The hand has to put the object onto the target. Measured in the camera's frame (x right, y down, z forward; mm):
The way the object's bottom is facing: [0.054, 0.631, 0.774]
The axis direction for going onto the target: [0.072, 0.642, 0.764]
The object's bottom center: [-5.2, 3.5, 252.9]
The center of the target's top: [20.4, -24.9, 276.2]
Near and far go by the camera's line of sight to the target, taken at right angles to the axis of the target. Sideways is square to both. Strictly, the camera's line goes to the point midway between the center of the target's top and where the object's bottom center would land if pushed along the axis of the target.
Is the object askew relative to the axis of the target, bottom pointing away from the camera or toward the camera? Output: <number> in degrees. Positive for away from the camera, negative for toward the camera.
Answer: 0.9
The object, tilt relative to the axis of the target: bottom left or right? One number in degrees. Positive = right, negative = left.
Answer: -1.0
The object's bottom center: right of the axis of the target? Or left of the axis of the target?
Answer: left
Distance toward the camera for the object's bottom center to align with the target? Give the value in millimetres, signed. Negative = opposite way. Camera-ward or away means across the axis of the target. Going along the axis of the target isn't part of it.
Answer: -35.7
